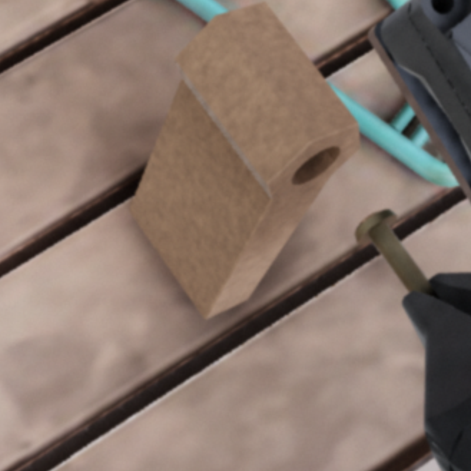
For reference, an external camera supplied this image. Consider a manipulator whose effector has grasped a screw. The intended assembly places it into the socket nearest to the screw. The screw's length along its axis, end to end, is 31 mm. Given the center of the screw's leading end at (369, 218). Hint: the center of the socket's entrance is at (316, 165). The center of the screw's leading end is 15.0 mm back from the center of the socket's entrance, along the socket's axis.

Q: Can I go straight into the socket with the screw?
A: Not yet. Shift the screw 2.2 mm left and 3.7 mm closer to the camera. Then guide it straight in.
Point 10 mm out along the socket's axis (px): (343, 202)
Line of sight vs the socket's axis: 71°
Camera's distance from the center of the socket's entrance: 25.5 cm
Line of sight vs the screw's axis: 76°
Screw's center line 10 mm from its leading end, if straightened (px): (397, 256)
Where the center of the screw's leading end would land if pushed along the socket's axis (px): (327, 164)
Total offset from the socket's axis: 4.3 mm
